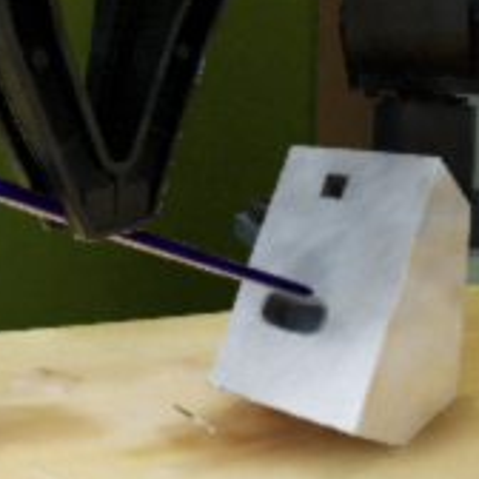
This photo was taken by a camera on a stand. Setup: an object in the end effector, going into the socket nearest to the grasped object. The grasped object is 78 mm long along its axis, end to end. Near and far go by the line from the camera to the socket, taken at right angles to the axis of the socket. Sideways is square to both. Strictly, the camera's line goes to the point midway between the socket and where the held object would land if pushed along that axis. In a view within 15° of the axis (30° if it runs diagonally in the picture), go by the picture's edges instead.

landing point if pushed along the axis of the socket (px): (302, 292)
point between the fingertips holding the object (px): (93, 216)
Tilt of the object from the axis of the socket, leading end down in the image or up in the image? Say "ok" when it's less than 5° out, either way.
up
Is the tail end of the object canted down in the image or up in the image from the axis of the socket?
down
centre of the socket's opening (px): (292, 311)
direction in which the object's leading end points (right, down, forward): [0.57, 0.25, 0.78]
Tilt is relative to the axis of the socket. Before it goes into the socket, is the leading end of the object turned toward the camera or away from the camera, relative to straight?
toward
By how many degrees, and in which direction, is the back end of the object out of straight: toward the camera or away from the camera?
7°, away from the camera
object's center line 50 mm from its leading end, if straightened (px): (157, 201)
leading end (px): (302, 291)
